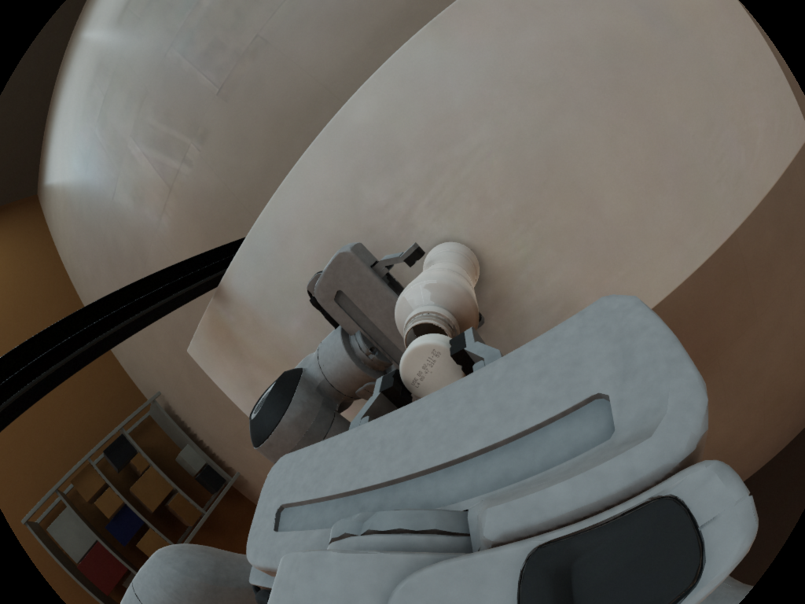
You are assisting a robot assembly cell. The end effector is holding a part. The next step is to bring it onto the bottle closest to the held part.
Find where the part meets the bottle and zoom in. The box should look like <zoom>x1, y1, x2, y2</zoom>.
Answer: <zoom>360, 290, 480, 410</zoom>
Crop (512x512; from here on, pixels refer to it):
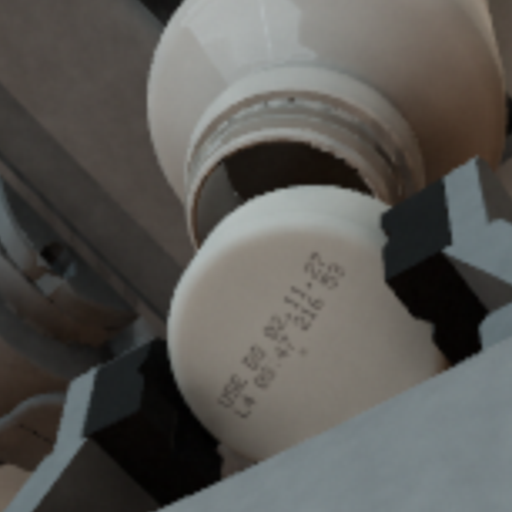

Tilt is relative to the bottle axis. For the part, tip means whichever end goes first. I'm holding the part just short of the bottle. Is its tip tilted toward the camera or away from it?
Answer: Away from the camera.

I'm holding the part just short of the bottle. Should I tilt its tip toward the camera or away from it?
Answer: Toward the camera.

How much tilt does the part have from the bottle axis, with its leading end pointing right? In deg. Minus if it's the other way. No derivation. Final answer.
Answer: +4

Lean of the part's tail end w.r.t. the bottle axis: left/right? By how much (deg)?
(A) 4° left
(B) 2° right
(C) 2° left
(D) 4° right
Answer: A

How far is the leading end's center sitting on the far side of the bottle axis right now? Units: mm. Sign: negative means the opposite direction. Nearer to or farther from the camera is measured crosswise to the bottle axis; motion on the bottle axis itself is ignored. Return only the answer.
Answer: -3.0
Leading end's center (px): (321, 316)
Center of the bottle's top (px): (288, 228)
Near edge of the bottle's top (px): (313, 137)
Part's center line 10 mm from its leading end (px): (308, 346)
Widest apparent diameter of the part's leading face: 275 px
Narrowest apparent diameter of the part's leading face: 250 px
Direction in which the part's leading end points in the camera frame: [0.26, -0.20, 0.94]
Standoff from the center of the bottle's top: 24.8 mm
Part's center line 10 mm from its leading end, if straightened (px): (310, 358)
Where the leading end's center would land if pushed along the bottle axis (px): (344, 227)
